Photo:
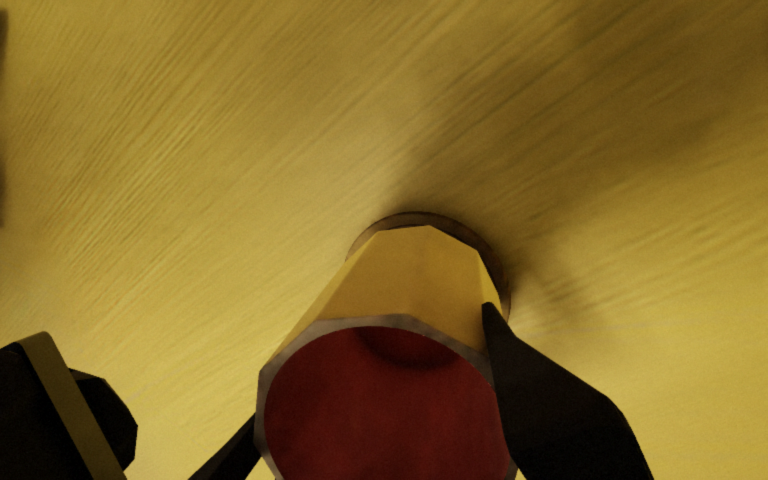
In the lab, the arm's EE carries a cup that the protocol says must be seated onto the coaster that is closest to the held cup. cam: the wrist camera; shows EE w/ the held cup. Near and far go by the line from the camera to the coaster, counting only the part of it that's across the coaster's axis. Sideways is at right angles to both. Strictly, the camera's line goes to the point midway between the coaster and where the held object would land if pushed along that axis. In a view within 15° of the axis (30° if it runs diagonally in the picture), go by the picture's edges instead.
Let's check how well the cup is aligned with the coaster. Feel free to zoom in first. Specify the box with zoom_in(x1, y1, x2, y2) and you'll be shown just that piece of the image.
zoom_in(130, 10, 600, 480)
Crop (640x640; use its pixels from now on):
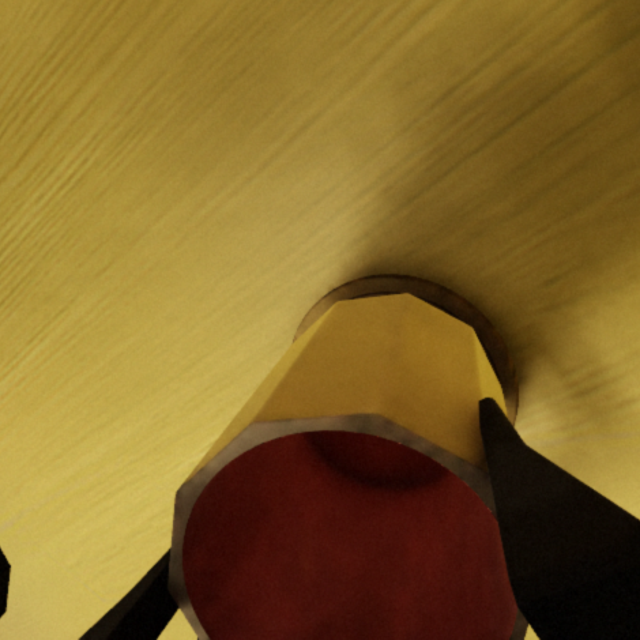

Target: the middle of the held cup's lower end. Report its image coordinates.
(388, 396)

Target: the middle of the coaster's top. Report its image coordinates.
(395, 390)

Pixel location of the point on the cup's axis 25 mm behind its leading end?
(381, 426)

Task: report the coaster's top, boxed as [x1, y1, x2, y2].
[287, 277, 516, 492]

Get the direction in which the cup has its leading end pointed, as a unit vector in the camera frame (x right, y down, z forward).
[0.16, -0.28, 0.95]

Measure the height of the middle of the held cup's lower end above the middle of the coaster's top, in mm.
24 mm

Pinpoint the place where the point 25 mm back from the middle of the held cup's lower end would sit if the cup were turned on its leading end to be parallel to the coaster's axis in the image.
(367, 430)

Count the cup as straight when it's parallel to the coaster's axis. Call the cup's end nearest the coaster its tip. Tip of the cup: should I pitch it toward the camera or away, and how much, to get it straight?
Toward, 9°

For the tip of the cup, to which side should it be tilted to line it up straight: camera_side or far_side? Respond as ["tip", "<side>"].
["tip", "camera_side"]

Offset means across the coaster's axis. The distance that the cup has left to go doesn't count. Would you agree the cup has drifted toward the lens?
Yes

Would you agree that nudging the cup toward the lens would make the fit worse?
Yes

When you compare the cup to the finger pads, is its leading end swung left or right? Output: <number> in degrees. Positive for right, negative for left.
0
